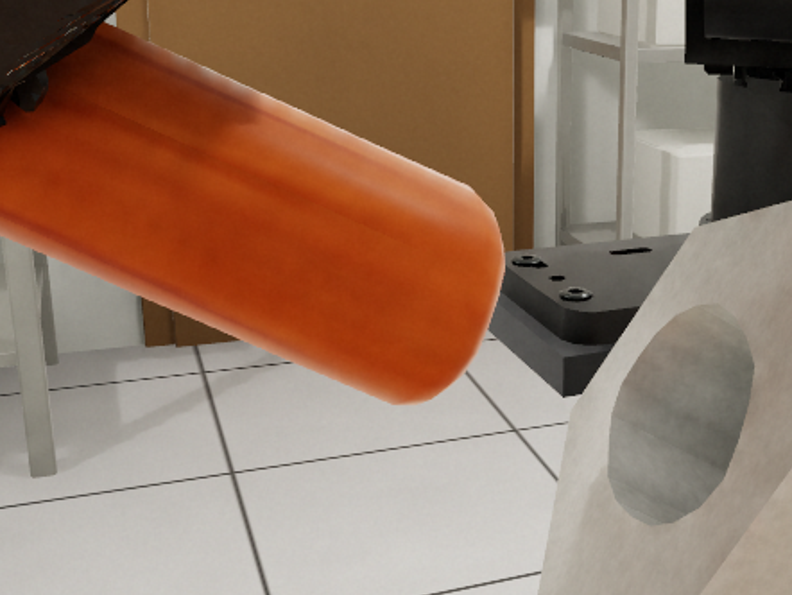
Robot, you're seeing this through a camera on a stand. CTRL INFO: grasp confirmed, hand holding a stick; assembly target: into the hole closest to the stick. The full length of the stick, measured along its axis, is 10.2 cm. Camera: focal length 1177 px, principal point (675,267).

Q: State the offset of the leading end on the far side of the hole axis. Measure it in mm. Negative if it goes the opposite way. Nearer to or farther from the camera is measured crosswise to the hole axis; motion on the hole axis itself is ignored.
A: 0
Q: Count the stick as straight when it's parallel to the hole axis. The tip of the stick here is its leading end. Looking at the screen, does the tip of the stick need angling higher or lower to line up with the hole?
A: Lower
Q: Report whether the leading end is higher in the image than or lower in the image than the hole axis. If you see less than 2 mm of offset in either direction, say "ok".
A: ok
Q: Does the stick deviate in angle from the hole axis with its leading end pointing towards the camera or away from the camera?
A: Away
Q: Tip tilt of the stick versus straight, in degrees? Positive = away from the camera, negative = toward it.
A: +3.8°
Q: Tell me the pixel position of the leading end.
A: (465,310)
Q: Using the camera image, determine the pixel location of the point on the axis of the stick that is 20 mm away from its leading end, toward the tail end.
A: (252,214)
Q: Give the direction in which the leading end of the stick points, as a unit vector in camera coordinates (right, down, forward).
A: [0.80, 0.41, 0.44]
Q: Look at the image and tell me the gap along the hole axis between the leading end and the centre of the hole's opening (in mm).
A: 23
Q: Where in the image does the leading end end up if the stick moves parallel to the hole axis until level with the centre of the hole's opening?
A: (673,417)
